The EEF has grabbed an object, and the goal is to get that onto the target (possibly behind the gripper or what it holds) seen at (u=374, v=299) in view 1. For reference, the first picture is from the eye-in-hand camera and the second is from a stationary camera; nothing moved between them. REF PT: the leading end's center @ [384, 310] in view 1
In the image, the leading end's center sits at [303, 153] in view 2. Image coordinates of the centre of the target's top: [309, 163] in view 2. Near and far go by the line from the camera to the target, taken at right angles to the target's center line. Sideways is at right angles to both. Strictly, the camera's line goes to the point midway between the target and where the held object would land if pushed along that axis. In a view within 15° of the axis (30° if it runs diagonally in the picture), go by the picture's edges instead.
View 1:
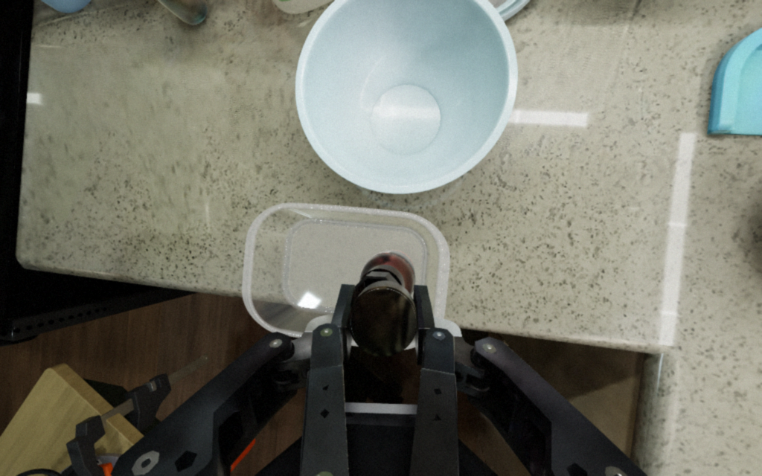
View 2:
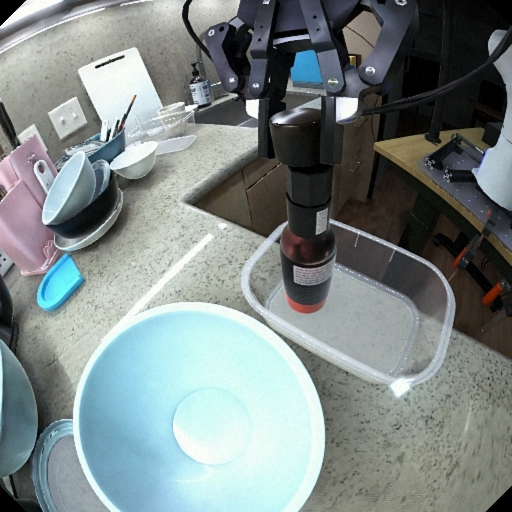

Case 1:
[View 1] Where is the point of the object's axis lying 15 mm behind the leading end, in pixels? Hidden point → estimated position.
[384, 317]

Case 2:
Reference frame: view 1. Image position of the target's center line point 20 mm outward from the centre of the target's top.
[369, 308]

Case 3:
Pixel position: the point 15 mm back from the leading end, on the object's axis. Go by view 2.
[300, 131]

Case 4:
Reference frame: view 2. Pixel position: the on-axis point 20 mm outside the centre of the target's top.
[308, 133]

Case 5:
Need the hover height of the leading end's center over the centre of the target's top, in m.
0.0032 m

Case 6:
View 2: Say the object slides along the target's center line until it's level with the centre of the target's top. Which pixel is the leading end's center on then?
[303, 158]

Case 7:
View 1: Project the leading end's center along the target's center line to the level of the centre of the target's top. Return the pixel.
[385, 309]

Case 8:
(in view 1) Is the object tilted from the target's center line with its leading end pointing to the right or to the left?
Left

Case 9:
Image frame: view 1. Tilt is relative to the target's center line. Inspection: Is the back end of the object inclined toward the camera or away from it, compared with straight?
The back end is inclined 4° toward the camera.

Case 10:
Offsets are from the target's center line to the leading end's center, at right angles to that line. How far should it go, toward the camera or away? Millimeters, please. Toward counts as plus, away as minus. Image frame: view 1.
+1.9 mm

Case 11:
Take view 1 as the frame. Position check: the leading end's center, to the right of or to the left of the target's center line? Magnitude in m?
Right, 0.0081 m

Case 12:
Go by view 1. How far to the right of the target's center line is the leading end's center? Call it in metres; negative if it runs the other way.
0.0081
